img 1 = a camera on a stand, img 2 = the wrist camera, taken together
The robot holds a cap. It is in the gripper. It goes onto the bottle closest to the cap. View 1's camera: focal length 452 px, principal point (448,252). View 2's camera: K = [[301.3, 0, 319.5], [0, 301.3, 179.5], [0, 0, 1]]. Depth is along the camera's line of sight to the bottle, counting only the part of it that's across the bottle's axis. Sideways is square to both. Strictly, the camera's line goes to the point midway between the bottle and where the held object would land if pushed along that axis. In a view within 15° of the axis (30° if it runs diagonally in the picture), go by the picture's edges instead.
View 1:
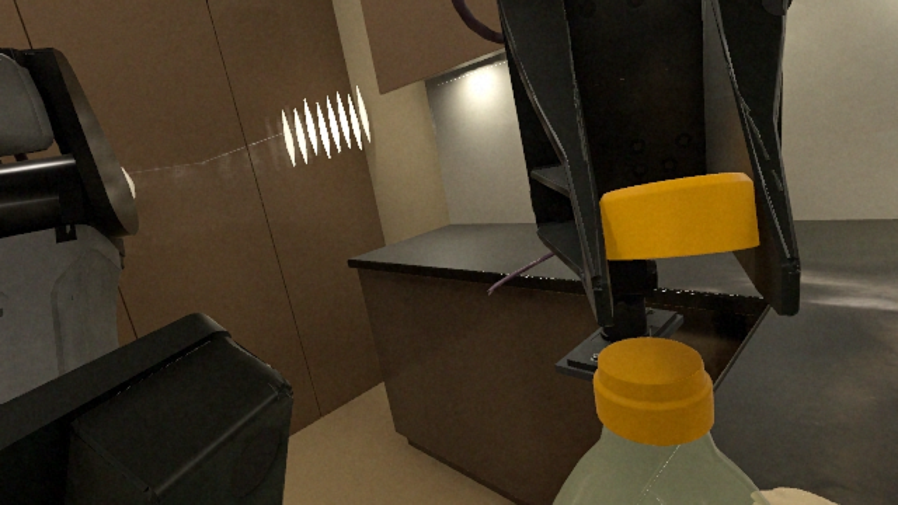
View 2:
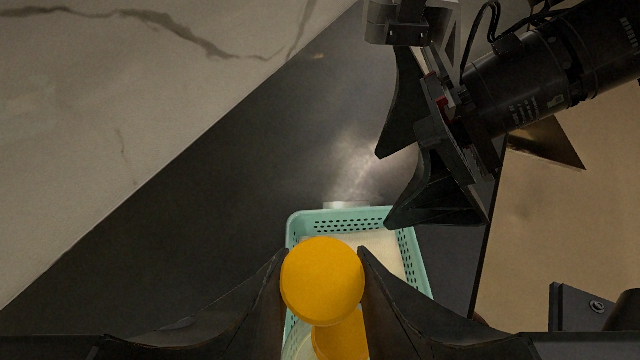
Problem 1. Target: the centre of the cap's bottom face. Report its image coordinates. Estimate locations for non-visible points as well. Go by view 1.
(677,252)

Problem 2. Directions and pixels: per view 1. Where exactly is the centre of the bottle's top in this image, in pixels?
(647,357)

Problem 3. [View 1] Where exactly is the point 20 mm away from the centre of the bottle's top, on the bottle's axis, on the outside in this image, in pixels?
(641,291)

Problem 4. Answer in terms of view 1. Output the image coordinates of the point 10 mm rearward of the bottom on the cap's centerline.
(672,210)

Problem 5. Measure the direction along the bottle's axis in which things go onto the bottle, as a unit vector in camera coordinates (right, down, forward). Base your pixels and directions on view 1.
[0.18, 0.96, 0.22]

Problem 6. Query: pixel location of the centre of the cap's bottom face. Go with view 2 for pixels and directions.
(322,283)

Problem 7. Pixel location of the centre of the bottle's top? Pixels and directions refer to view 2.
(342,331)

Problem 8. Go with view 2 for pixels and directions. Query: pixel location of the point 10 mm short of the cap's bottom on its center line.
(322,279)

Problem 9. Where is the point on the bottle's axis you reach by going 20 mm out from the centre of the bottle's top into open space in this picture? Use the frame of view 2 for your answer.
(342,318)

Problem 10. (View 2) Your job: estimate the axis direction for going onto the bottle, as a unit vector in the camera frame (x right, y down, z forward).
[0.04, 0.65, 0.76]

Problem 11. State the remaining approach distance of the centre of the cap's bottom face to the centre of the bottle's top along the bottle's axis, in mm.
33.1 mm

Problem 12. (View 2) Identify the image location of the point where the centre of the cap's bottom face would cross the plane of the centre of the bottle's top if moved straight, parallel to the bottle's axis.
(325,309)

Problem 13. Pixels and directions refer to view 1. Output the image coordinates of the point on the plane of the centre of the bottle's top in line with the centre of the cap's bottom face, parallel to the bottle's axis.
(686,376)

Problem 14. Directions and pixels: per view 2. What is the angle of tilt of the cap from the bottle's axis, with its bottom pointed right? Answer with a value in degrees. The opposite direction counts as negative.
0

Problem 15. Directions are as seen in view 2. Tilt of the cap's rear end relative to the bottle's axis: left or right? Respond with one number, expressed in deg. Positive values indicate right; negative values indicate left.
0

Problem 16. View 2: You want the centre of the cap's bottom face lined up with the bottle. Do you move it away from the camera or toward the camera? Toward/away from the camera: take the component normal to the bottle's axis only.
toward

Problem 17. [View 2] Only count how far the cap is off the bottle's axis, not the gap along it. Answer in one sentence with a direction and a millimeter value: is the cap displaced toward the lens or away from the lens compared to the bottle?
It is displaced 10.3 mm away from the lens.

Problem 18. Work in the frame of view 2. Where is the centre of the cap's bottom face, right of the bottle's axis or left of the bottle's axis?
left

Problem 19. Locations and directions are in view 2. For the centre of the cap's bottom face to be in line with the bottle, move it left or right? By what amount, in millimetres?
7.9 mm right

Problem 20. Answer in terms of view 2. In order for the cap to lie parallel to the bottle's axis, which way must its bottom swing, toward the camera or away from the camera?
toward

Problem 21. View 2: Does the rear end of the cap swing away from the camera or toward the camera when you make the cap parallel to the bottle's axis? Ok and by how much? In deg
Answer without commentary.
13° away

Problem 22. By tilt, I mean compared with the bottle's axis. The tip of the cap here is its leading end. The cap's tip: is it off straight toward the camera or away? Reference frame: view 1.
Toward, by 13°.

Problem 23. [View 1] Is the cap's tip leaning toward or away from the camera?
It's leaning toward the camera.
